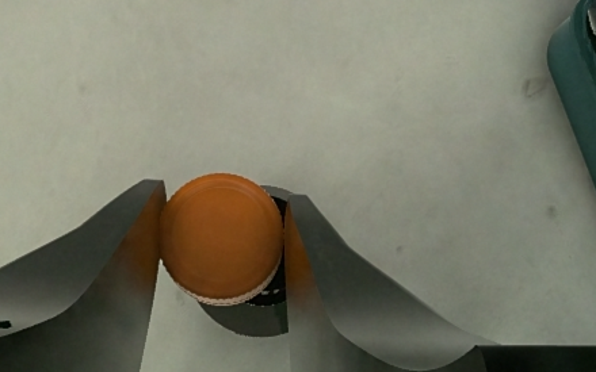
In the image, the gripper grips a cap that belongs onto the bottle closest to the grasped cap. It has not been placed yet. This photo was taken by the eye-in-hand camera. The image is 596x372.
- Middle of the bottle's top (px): (264, 242)
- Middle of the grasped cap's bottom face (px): (222, 244)
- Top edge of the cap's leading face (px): (223, 185)
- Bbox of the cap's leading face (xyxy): [163, 185, 282, 305]
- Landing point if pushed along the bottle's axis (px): (222, 245)
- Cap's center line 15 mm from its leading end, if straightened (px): (220, 234)
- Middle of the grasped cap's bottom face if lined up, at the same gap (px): (264, 240)
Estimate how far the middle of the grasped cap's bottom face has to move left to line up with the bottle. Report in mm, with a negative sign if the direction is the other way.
-10.3
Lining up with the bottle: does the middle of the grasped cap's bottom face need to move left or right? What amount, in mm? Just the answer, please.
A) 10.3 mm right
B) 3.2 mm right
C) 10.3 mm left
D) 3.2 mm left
A
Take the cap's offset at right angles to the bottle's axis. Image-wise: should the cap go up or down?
Up
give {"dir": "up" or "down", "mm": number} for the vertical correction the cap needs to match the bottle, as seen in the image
{"dir": "up", "mm": 0.8}
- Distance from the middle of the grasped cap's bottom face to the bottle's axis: 10.4 mm
